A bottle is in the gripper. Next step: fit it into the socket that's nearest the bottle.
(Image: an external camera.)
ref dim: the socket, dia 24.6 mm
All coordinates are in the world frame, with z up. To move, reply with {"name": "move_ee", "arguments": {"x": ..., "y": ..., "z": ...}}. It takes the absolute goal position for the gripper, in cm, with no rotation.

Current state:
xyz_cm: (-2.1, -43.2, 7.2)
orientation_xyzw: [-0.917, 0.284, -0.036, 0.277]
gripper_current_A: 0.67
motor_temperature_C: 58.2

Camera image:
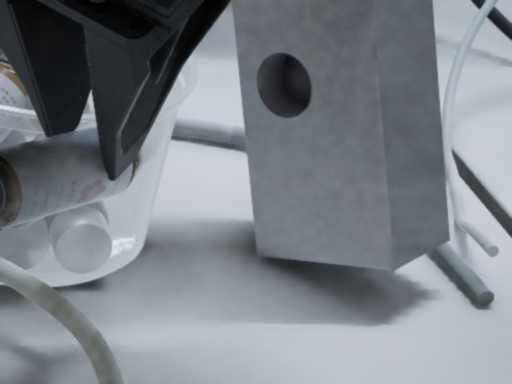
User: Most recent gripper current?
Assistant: 0.67 A

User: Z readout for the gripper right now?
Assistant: 7.2
